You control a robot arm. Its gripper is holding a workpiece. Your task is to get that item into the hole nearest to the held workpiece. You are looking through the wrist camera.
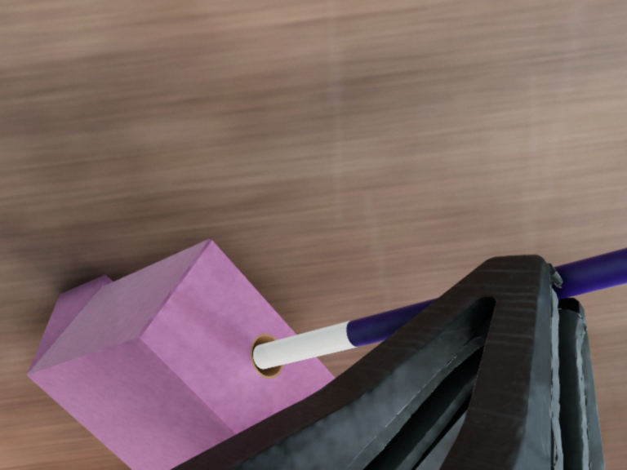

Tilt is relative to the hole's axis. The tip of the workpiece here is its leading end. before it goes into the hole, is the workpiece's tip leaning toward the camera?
yes
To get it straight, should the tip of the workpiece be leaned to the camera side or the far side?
Lean it 4° to the far side.
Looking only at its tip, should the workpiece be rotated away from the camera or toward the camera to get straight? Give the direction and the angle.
Away from the camera, 4°
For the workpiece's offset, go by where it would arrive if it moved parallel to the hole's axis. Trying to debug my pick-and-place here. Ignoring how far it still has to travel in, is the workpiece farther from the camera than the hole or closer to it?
Closer
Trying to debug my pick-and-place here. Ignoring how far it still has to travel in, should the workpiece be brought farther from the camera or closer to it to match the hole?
Farther
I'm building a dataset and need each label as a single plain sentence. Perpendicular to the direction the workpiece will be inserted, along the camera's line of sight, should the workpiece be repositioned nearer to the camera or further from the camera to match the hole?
It should be repositioned further from the camera.
